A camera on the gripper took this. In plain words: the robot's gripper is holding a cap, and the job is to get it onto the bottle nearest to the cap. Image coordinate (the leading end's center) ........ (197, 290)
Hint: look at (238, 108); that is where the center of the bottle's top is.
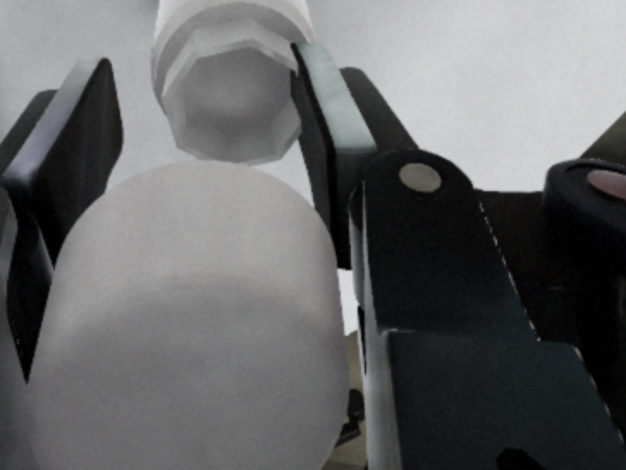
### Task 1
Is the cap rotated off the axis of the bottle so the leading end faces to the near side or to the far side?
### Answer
Far side
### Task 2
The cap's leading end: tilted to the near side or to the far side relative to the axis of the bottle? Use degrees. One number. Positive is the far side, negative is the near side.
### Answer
+5
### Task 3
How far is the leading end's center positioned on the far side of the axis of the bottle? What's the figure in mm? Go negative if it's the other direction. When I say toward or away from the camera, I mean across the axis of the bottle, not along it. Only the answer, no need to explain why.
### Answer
+3.0
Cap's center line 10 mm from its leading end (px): (194, 378)
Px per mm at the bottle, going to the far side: 4.8
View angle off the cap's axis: 45°
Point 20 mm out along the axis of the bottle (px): (244, 183)
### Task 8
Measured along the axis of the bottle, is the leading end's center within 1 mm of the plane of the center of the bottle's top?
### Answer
No
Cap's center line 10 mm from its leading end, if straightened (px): (193, 385)
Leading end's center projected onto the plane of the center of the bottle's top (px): (204, 123)
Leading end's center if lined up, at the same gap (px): (251, 268)
